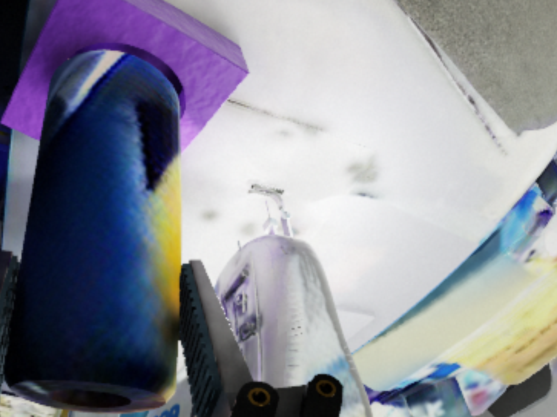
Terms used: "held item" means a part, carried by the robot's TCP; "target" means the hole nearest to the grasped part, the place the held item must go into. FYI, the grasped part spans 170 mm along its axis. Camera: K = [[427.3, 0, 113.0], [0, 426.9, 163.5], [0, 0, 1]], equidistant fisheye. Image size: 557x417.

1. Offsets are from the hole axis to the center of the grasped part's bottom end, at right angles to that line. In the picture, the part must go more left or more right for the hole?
More right

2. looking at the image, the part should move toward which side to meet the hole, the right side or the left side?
the right side

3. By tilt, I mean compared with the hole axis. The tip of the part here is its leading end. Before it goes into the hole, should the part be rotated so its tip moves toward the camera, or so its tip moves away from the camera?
It should be rotated so its tip moves away from the camera.

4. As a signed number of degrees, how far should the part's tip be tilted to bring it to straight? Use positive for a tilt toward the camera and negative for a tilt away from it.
-3°

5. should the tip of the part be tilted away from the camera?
yes

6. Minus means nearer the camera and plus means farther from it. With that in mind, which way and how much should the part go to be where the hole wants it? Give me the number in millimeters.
+2.8 mm

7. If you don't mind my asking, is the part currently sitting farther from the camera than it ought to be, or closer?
closer

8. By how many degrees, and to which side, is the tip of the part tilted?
5° to the left
